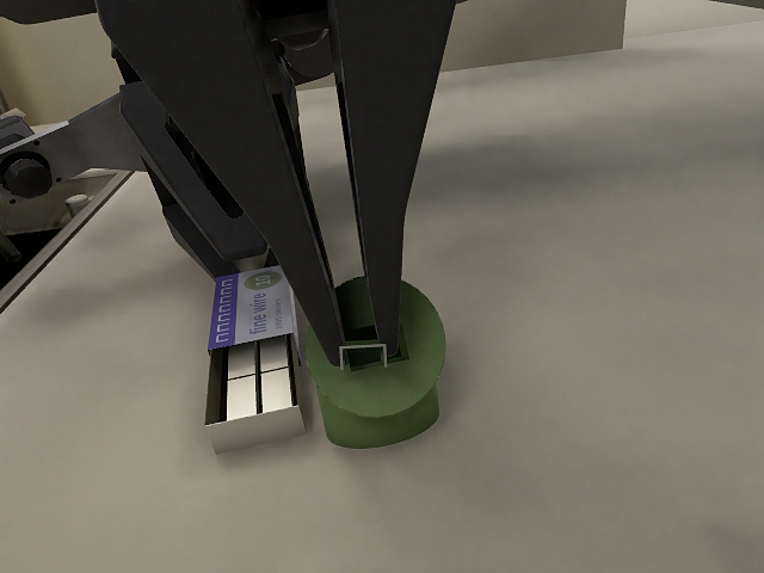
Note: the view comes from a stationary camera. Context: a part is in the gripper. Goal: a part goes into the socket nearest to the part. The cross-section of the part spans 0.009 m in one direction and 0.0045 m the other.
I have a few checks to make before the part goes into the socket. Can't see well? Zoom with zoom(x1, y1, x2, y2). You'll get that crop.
zoom(280, 280, 460, 460)
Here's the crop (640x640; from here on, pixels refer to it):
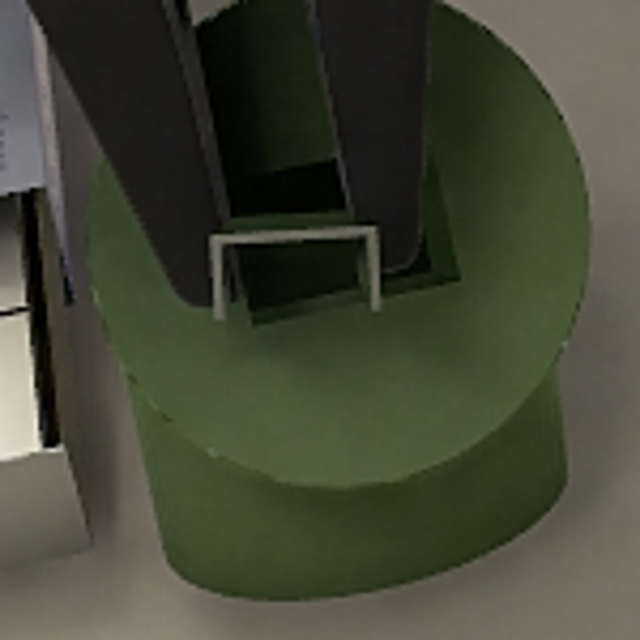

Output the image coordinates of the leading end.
(295, 247)

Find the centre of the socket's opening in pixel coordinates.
(342, 231)

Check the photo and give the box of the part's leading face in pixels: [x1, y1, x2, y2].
[226, 210, 365, 286]

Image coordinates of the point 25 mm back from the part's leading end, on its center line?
(295, 272)

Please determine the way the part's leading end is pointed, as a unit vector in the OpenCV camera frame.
[-0.03, 0.06, 1.00]

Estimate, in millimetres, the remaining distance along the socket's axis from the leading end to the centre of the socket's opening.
Unclear from nearly end-on: roughly 0 to 7 mm. A side view would help.

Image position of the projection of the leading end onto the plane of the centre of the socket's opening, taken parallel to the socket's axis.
(294, 247)

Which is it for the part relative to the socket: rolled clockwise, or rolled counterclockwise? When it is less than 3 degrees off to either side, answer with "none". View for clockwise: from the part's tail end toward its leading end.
Clockwise

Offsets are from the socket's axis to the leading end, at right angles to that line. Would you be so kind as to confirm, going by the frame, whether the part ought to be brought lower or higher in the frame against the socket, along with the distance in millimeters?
Higher, 1.0 mm

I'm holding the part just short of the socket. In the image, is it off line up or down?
down

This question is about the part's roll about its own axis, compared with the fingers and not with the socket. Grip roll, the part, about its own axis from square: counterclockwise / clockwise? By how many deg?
Clockwise, 9 degrees
